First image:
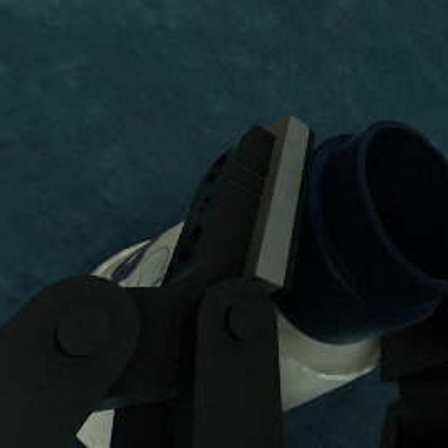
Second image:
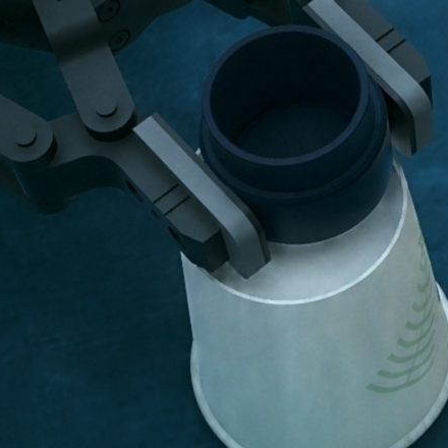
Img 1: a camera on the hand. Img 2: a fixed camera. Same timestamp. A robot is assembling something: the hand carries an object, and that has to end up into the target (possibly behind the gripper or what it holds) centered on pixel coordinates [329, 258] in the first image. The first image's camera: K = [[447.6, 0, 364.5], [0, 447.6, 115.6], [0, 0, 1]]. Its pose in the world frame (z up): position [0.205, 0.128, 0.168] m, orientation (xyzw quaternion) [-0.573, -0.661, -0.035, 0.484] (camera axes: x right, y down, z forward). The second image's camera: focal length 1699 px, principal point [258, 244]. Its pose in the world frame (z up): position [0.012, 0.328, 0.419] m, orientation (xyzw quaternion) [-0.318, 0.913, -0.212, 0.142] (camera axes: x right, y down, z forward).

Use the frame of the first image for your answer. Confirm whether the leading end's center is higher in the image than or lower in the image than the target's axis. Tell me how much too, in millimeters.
Higher, 2.3 mm
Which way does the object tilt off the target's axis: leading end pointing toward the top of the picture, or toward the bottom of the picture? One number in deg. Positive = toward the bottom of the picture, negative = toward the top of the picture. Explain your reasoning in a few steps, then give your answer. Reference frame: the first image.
Leading end at [324, 250]
30 mm back along its center line: [420, 200]
If it were straight, that would be at [419, 197]
The difference has a component of 2.5 px toward the bottom of the picture
At about 5.13 px/mm, that's 2.5 / 5.13 = 0.5 mm
Its back end leans asin(0.5 / 30) = 1° that way, so its leading end points toward the top of the picture
So: -1
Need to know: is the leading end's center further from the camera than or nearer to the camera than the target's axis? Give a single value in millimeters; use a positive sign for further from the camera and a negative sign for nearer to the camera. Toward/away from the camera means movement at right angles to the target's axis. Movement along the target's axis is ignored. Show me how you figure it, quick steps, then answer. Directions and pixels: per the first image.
The first image: leading end at [324, 250], target at [329, 258]
The second image: leading end at [302, 169], target at [290, 200]
Let g be the gap along the axis, d the offset away from the first image's camera, and s the offset downward in the first image
s ≈ -2.3 mm
In the first image it looks -0.3 mm out along the axis: 0.71 g + 0.71 d + 0.01 s = -0.3
In the second image it looks 6.3 mm out along the axis: 0.51 g - 0.8 d + 0.3 s = 6.3
Solving: g = 5.1 mm, d = -5.5 mm
So: -5.5
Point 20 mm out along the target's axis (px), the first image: [386, 228]
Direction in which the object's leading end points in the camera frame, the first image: [-0.68, 0.49, 0.54]
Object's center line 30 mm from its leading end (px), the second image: [285, 96]
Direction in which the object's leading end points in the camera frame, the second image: [0.14, 0.48, 0.86]
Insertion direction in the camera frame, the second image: [0.12, 0.48, 0.87]
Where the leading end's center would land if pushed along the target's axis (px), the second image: [304, 180]
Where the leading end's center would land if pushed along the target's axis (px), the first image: [311, 257]
